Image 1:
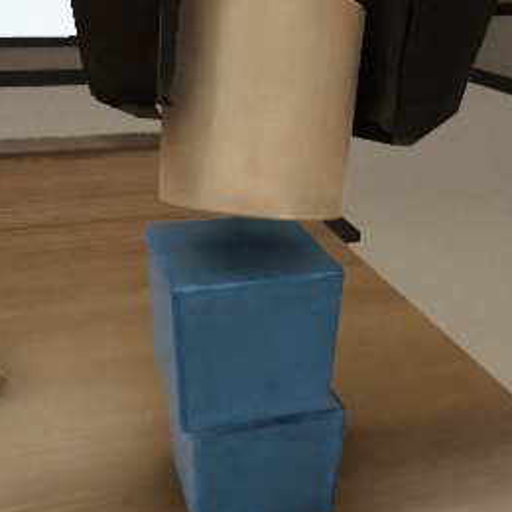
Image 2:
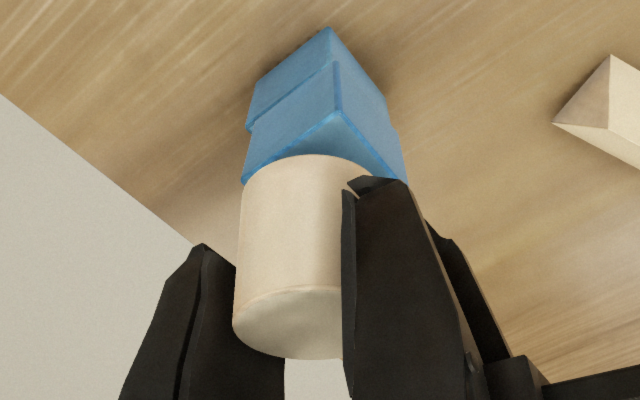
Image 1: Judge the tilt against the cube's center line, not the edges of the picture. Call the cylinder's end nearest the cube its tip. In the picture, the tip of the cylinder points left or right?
left
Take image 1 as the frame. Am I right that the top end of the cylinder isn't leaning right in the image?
No
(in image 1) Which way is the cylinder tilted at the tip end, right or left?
Left
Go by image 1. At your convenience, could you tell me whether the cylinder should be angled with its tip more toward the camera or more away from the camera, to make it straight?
Away
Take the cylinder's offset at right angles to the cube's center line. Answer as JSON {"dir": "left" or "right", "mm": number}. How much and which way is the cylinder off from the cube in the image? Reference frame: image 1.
{"dir": "right", "mm": 2}
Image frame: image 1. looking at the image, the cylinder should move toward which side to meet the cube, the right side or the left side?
the left side
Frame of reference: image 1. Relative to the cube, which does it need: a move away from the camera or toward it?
away
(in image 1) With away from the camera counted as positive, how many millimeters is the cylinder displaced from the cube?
-3 mm
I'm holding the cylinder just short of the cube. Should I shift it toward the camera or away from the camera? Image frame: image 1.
I should shift it away from the camera.
